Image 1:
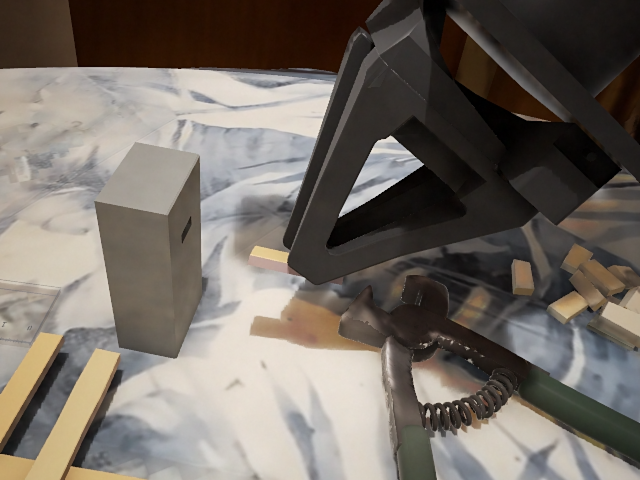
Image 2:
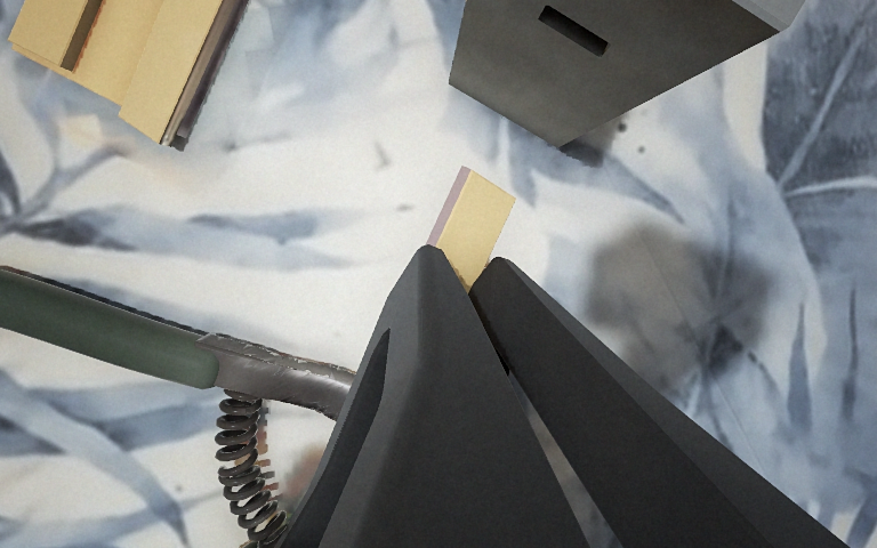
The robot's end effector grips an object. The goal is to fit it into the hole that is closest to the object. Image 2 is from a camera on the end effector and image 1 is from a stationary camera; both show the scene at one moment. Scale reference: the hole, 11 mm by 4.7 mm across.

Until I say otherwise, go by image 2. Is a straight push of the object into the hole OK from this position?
No. Swing the object's rear end 4° left and 7° toward the camera, pivoting on its leading end. Turn it 24° counterclockwise, as seen from its rear end. Shift the object 6.5 mm toward the camera. Then slide it straight in.
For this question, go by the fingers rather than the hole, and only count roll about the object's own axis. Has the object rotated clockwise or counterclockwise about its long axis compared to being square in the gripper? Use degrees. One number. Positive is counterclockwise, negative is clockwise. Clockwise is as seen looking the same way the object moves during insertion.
-9
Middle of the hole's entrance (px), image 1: (186, 229)
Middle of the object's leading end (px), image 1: (249, 254)
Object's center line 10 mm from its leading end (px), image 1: (277, 260)
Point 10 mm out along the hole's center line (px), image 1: (214, 234)
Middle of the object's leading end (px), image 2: (492, 179)
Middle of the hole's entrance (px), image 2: (574, 32)
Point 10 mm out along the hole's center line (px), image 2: (539, 95)
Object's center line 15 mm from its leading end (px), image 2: (453, 261)
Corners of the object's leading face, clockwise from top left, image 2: (461, 165), (472, 169), (521, 193), (509, 188)
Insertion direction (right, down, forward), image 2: [0.48, -0.87, -0.08]
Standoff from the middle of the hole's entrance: 22.9 mm
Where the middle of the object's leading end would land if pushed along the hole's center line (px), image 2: (562, 50)
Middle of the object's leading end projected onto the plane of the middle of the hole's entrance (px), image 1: (187, 242)
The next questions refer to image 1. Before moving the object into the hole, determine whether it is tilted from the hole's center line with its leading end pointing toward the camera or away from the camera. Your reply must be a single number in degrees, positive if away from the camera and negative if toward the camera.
-8
